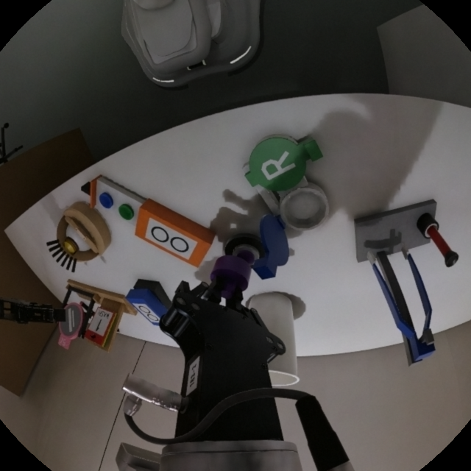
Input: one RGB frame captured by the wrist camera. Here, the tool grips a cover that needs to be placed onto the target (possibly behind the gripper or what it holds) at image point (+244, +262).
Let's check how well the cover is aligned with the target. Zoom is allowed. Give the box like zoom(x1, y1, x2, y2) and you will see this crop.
zoom(190, 220, 290, 320)
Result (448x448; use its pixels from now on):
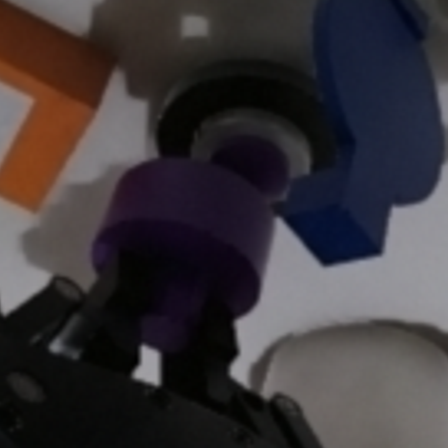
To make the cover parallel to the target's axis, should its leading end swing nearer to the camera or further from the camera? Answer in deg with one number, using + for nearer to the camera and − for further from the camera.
-3
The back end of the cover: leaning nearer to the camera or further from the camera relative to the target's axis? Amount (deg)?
further, 3°
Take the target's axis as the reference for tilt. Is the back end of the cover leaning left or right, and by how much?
Left, 3°
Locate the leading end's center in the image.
(193, 214)
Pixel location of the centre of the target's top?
(244, 188)
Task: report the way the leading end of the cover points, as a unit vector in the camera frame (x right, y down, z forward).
[0.22, -0.64, 0.73]
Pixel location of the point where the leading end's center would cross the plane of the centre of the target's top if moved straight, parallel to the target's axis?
(202, 182)
